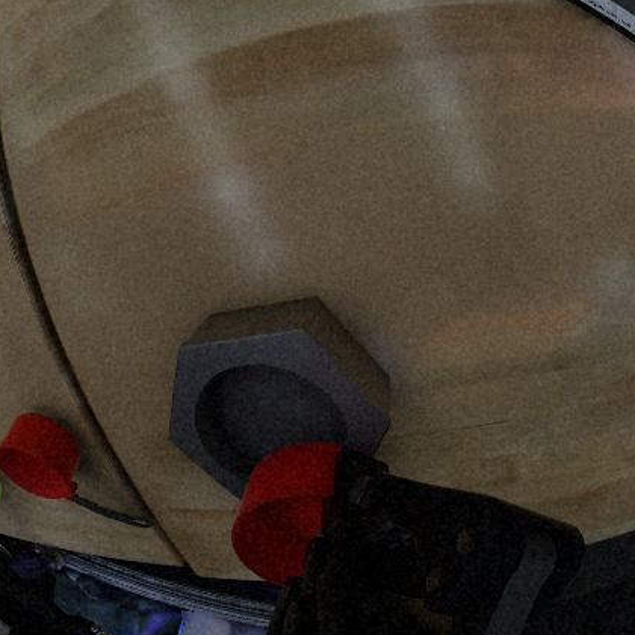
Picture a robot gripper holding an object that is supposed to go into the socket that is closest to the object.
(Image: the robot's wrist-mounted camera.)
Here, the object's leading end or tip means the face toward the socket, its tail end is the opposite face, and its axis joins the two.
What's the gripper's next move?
Swing the object's tail end 4° to the left and 2° away from the viewer, pivoting on its leading end. Move the object 31 mm to the left and 26 mm toward the viewer. Then guide it straight in.
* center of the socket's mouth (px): x=268, y=434
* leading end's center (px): x=320, y=495
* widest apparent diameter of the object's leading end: 143 px
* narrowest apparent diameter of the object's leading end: 97 px
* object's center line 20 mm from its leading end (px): x=318, y=526
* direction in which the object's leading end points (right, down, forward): [-0.02, -0.39, 0.92]
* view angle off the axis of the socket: 42°
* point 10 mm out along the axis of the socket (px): x=263, y=448
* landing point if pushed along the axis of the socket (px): x=322, y=489
